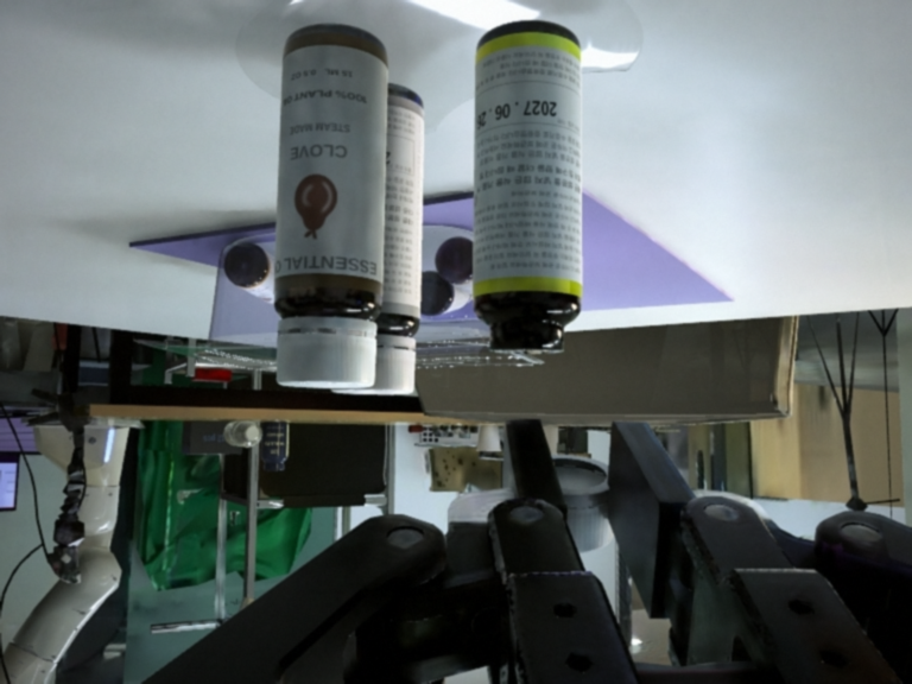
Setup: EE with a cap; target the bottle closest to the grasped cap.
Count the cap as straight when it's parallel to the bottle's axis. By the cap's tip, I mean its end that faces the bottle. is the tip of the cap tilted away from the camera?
no

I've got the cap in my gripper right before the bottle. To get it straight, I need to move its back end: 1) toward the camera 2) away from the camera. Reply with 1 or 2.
1
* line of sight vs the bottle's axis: 84 degrees
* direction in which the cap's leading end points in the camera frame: [0.01, -0.97, -0.24]
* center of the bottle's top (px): (526, 350)
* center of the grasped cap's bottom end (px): (567, 472)
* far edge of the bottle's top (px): (527, 354)
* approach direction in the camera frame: [0.01, -0.99, 0.11]

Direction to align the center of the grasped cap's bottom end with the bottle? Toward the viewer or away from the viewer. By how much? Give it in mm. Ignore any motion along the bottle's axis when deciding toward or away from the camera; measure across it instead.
Can't tell exactly from this view: somewhere between 8.0 mm toward and 3.0 mm away. A closer look or another angle would help.
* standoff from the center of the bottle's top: 26.1 mm
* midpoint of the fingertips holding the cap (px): (572, 466)

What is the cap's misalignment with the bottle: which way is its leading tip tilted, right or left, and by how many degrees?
Right, 2 degrees

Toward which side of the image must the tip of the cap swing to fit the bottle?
Left

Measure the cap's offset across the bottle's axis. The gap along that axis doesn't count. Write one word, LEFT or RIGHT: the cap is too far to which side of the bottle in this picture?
RIGHT

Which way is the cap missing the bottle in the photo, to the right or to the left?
It's missing it to the right.
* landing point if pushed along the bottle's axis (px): (567, 351)
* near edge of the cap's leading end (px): (568, 493)
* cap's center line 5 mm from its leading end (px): (566, 494)
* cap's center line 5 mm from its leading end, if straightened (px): (567, 496)
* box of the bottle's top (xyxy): [489, 346, 564, 354]
